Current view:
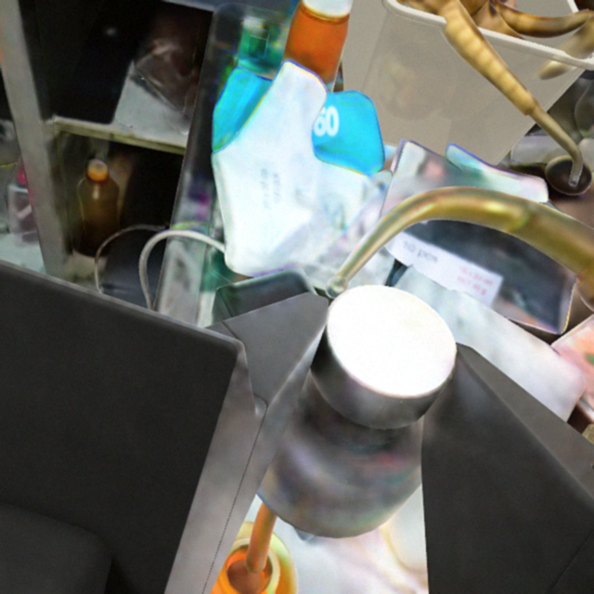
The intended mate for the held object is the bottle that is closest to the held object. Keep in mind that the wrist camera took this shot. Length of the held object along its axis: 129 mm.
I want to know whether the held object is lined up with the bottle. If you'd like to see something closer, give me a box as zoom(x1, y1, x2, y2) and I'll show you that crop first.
zoom(200, 494, 300, 594)
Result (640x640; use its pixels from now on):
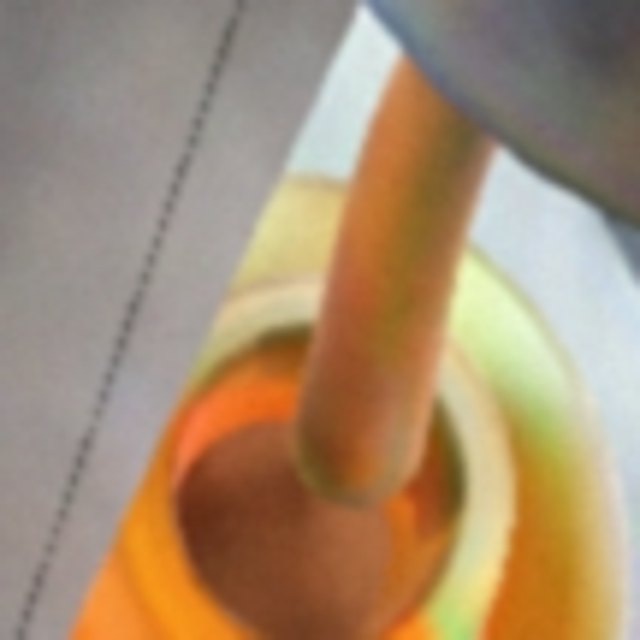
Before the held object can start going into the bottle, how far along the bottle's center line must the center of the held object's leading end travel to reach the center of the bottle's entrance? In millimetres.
Unclear when looking along the axis: about 0 to 6 mm. A side view would settle it.
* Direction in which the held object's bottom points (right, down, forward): [-0.22, 0.63, 0.75]
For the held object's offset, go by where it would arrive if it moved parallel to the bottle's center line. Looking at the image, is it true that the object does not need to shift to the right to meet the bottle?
Yes
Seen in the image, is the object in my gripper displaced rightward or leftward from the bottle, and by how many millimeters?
Rightward, 2 mm
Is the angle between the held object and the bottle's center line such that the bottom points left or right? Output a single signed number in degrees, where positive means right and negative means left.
-1
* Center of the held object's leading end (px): (352, 442)
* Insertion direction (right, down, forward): [-0.21, 0.57, 0.79]
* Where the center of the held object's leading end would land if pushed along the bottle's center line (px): (352, 443)
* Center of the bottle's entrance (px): (318, 484)
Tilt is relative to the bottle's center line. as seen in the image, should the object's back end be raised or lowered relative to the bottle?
it should be lowered.
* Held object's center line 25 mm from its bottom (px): (441, 283)
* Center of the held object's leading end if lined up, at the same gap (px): (318, 484)
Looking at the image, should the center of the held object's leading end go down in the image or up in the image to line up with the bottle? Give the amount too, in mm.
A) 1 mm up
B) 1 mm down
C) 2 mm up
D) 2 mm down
D
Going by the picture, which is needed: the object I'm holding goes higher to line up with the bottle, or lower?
lower
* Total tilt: 4°
